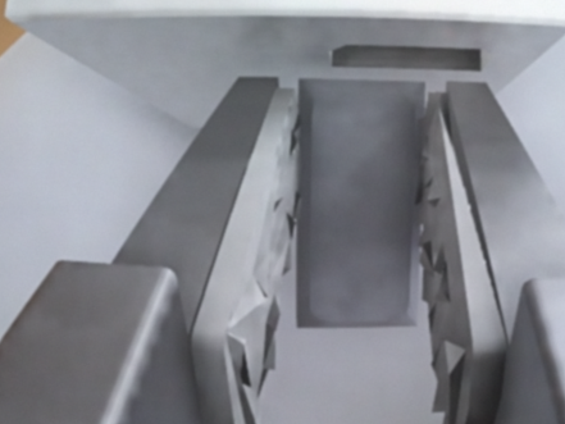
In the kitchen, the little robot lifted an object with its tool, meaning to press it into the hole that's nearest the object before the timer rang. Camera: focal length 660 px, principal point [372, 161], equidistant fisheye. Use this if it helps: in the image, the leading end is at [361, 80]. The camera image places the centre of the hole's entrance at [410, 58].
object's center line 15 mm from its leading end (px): [358, 212]
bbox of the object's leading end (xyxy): [298, 78, 424, 82]
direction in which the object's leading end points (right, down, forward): [0.02, -1.00, -0.08]
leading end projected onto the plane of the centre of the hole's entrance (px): [361, 62]
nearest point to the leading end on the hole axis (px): [410, 76]
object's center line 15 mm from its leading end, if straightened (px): [358, 214]
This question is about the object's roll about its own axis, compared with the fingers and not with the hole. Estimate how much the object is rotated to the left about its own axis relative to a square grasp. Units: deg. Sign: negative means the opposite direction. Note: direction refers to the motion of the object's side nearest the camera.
-7
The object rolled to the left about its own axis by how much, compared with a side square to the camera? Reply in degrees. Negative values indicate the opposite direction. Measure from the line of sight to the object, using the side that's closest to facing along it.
-7
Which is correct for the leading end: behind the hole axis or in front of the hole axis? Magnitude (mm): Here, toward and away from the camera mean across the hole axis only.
behind, 2 mm
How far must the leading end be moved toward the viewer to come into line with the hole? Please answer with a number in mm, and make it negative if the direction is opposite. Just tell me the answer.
2
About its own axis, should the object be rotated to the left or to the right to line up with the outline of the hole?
left
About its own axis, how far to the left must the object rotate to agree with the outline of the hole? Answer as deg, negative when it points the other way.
6
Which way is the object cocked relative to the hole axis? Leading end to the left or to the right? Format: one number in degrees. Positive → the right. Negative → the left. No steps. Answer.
0
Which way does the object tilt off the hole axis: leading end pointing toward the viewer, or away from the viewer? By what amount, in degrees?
toward, 10 degrees
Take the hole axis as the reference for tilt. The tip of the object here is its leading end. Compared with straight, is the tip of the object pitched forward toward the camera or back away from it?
The tip is pitched forward toward the camera.
